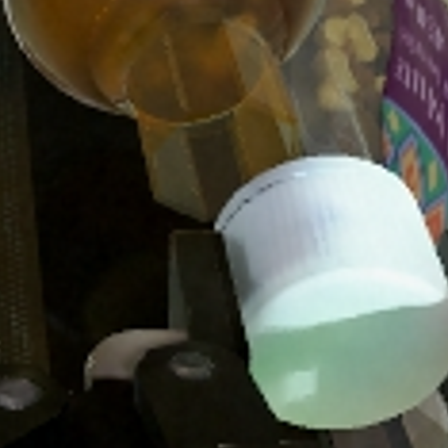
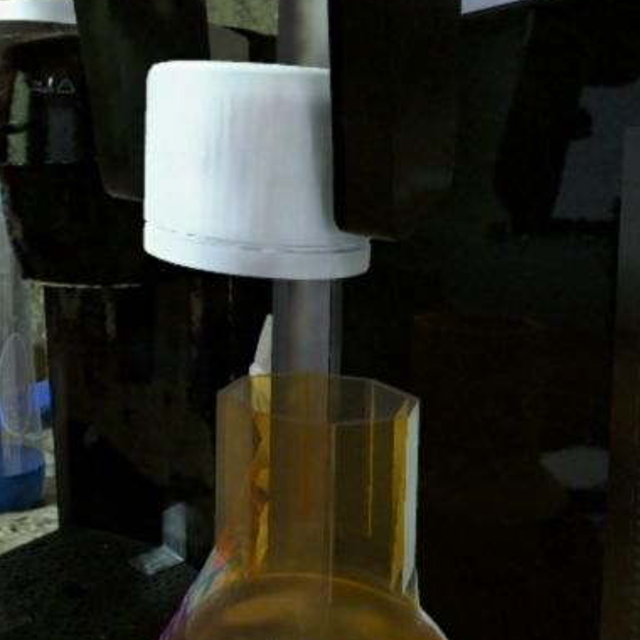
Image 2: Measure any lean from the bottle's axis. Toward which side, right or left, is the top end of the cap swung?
right
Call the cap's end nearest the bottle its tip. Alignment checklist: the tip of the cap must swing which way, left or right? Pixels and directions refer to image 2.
right
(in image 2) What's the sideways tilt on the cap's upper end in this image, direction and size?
Right, 5°
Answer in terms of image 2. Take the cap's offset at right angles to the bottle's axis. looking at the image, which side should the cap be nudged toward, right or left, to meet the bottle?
right
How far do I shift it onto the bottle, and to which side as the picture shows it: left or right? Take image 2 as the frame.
8.5 mm to the right
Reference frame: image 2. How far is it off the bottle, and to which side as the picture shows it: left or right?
8.5 mm to the left
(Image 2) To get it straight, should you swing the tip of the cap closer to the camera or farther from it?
closer
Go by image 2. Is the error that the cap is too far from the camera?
Yes
